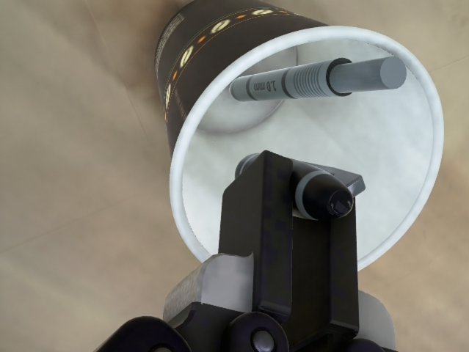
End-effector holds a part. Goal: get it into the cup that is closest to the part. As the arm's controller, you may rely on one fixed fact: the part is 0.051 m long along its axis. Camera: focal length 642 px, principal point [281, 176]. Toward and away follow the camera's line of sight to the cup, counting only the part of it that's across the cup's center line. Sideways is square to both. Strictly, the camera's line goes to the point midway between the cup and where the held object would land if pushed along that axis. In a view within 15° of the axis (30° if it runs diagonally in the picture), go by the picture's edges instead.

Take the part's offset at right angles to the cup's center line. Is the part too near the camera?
Yes
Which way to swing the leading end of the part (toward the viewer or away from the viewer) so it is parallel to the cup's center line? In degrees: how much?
16° toward
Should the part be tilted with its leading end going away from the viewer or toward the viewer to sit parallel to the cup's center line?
toward
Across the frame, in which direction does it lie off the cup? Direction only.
left
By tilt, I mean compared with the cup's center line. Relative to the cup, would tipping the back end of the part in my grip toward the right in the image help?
No
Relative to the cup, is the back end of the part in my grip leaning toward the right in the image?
Yes
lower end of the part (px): [256, 175]
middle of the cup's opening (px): [316, 173]
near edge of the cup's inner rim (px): [243, 68]
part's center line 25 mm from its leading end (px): [291, 187]
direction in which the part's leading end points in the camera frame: [-0.37, -0.10, 0.92]
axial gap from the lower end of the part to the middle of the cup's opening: 12 mm
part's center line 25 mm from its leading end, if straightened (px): [287, 223]
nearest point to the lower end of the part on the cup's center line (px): [331, 191]
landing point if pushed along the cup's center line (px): [244, 157]
